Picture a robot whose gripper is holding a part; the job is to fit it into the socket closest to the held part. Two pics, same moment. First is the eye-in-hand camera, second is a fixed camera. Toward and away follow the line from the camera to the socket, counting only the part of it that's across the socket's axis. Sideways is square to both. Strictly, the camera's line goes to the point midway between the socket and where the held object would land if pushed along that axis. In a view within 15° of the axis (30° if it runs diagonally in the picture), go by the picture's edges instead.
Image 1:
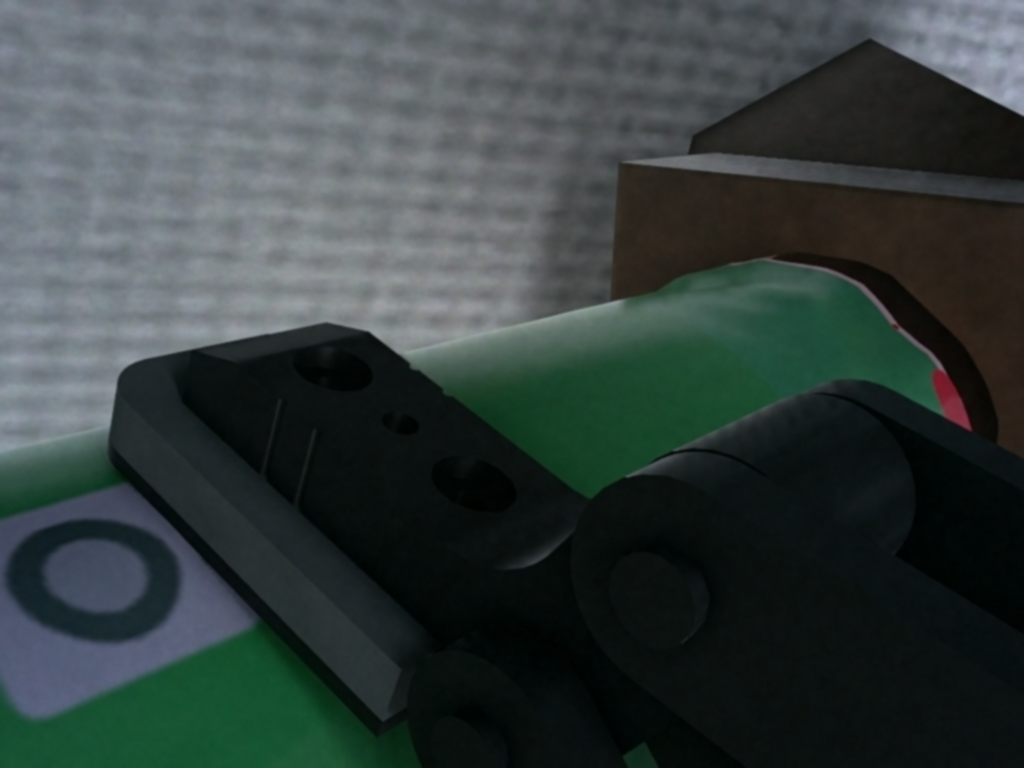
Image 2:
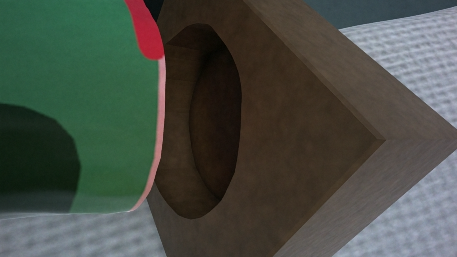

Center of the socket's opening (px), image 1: (806, 431)
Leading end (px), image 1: (776, 449)
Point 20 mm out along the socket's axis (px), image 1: (764, 456)
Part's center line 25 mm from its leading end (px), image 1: (710, 483)
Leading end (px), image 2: (125, 104)
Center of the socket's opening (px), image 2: (182, 120)
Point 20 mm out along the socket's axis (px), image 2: (133, 119)
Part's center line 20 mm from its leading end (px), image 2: (61, 102)
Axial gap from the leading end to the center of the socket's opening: 23 mm
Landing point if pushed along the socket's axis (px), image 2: (183, 108)
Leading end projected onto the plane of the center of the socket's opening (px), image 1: (825, 420)
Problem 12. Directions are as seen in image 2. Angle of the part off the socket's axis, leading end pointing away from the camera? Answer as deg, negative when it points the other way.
-1
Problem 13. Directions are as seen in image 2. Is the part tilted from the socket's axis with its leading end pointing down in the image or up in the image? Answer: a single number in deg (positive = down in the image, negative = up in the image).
-1
